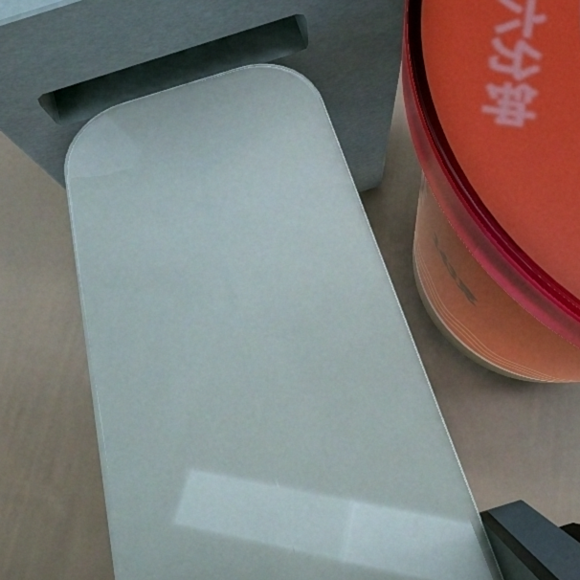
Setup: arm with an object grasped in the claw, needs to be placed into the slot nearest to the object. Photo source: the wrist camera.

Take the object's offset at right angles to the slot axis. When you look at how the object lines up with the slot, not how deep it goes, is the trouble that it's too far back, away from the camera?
Yes

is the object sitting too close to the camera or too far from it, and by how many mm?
too far from the camera, 1.7 mm

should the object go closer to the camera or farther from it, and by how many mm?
closer to the camera, 1.7 mm

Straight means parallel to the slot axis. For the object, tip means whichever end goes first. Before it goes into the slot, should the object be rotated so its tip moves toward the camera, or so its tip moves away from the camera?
It should be rotated so its tip moves toward the camera.

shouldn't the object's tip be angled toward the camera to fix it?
yes

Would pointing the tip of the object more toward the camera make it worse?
No

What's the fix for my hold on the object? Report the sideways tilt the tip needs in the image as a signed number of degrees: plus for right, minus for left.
-2.2°
